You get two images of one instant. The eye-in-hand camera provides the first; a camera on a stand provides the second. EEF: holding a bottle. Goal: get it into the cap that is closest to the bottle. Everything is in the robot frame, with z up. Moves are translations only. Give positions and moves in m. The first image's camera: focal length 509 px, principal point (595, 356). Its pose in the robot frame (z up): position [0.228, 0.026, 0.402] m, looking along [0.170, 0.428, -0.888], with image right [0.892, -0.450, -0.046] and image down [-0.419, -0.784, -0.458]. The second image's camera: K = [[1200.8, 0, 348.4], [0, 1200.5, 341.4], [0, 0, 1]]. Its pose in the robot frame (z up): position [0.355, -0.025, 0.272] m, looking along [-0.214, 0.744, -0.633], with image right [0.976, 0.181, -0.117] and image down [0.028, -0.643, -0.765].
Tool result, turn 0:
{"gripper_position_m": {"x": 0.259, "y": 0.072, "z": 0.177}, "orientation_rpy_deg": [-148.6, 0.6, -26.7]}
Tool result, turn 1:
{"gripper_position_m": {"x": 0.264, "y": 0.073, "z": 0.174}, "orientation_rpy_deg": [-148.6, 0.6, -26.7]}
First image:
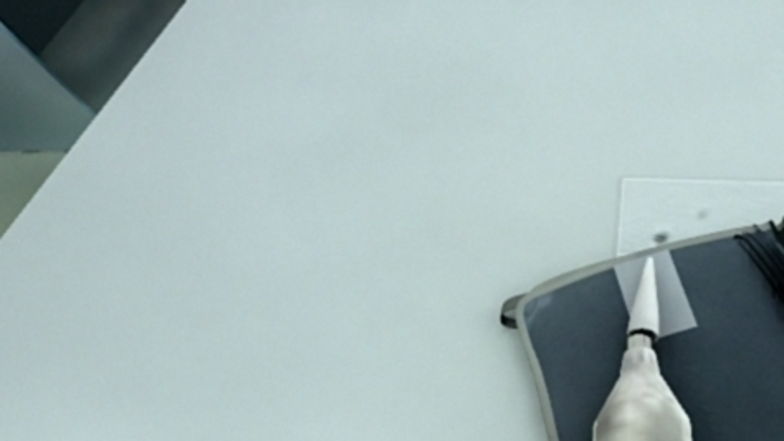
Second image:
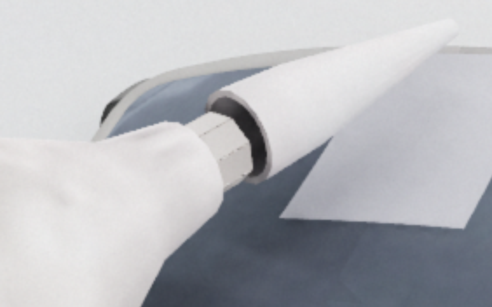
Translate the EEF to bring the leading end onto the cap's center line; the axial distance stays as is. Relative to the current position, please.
{"x": 0.001, "y": -0.001, "z": 0.002}
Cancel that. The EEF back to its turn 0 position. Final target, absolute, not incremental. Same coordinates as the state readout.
{"x": 0.259, "y": 0.072, "z": 0.177}
